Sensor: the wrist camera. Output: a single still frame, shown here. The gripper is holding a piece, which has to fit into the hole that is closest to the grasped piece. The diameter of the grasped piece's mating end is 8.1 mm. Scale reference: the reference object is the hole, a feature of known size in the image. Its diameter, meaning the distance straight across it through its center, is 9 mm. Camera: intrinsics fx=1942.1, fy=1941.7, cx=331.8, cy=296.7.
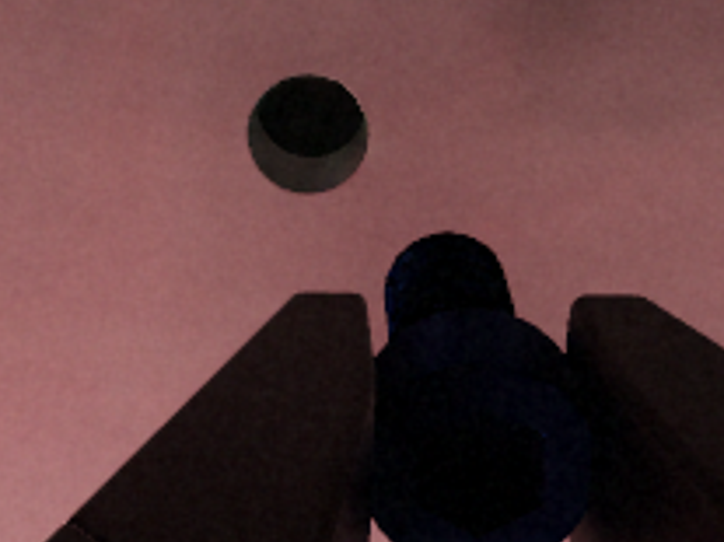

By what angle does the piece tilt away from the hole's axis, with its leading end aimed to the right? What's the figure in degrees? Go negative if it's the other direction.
-1
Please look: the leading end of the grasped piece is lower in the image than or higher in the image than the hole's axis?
Lower
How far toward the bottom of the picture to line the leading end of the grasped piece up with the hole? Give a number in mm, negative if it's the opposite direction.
-6.4
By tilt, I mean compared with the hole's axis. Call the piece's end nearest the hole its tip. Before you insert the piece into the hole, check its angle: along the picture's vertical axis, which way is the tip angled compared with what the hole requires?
Up
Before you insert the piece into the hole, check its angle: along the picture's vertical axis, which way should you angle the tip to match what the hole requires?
Down
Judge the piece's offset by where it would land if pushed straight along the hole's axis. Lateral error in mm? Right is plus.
9.4 mm
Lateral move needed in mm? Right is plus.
-9.4 mm
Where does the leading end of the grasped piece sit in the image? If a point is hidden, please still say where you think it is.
(444, 287)
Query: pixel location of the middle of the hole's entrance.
(308, 134)
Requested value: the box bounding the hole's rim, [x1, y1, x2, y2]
[250, 75, 367, 192]
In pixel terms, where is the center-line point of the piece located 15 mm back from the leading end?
(461, 373)
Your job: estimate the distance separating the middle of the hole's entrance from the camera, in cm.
14.8 cm
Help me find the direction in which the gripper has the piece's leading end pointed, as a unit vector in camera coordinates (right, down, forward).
[-0.01, -0.34, 0.94]
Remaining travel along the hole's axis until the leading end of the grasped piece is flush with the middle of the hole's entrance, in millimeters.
Can't tell exactly when looking along the axis: about 13 to 28 mm. A look from the side would settle it.
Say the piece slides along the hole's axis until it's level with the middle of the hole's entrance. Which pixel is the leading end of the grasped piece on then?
(431, 217)
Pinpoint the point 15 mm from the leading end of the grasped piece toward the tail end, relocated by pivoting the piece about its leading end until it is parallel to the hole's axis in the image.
(457, 353)
